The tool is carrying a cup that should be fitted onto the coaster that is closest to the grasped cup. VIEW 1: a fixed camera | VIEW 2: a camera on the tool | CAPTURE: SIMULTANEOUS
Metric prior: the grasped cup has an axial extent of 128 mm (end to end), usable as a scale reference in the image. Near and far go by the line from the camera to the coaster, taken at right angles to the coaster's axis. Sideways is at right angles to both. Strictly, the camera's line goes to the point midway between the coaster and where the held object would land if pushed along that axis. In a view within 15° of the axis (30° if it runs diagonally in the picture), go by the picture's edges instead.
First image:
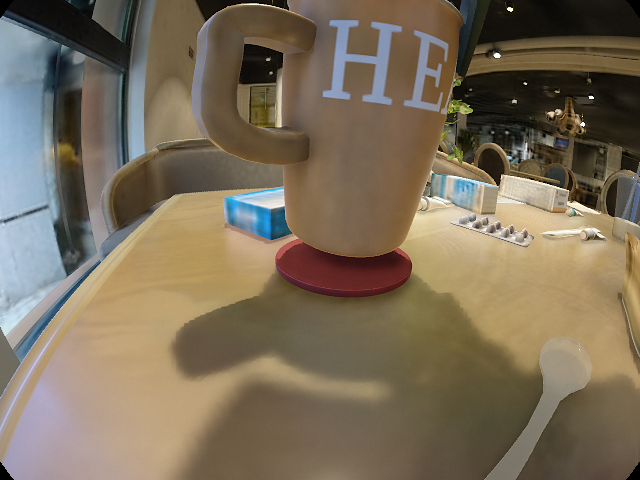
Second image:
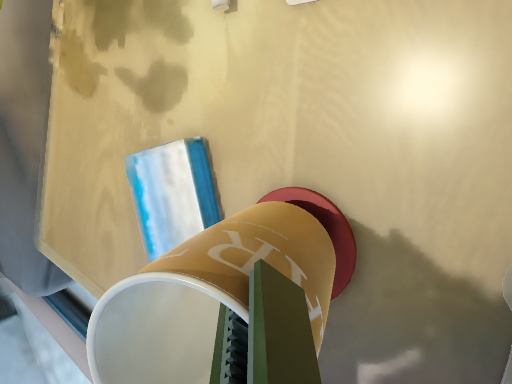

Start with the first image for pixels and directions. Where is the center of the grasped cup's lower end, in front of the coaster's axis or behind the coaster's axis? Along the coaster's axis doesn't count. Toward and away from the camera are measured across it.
behind
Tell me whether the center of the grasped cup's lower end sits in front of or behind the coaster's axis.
behind
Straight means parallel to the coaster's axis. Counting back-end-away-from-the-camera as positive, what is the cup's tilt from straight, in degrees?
-11 degrees
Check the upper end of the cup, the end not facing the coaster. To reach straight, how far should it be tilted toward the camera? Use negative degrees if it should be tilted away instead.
-11°
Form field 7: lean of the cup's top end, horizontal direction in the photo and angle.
Right, 5°
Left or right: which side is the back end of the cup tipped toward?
Right
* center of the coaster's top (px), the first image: (344, 254)
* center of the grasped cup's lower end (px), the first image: (346, 223)
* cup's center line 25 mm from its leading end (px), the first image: (352, 186)
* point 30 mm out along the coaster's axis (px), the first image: (346, 209)
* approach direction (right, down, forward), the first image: [-0.03, 0.94, 0.34]
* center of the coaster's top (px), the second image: (294, 248)
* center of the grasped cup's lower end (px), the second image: (279, 254)
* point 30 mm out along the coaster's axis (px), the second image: (274, 260)
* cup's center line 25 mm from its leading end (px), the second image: (268, 269)
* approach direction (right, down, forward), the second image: [0.53, -0.16, 0.83]
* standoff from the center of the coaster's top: 20.2 mm
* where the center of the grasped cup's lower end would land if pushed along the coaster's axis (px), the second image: (293, 246)
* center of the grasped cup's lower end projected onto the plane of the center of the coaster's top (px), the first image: (344, 253)
